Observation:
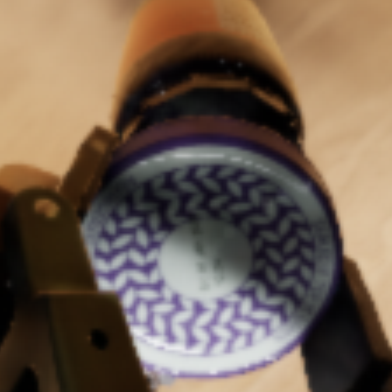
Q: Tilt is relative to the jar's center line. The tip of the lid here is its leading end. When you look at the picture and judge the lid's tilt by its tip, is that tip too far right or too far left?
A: The tip is too far right.
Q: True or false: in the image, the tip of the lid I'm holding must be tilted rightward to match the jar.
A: False
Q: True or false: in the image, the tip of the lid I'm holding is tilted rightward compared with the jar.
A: True
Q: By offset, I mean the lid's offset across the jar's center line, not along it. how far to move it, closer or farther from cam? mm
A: farther, 4 mm
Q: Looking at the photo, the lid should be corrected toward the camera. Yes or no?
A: No
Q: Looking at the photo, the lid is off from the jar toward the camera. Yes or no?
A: Yes
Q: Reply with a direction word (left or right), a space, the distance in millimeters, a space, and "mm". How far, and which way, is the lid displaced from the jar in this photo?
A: left 4 mm
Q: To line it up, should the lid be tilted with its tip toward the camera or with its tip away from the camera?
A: Tilt it 5° with its tip toward the camera.
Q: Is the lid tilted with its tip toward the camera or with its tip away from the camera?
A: It's tilted 5° with its tip away from the camera.
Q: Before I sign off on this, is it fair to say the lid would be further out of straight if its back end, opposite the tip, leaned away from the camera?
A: No
